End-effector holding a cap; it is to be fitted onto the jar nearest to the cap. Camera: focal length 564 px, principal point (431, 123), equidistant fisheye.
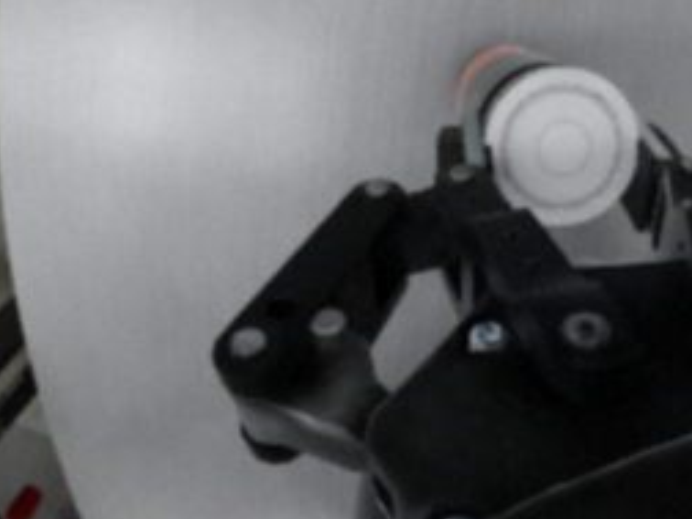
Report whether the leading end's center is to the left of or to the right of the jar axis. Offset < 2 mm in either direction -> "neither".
neither

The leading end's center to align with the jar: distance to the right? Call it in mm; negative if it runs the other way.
0
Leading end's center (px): (554, 140)
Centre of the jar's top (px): (545, 132)
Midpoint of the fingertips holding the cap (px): (542, 133)
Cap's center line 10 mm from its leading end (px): (561, 146)
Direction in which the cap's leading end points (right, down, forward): [0.02, -0.14, 0.99]
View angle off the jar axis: 19°
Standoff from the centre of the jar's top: 10 mm
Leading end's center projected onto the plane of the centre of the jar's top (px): (545, 132)
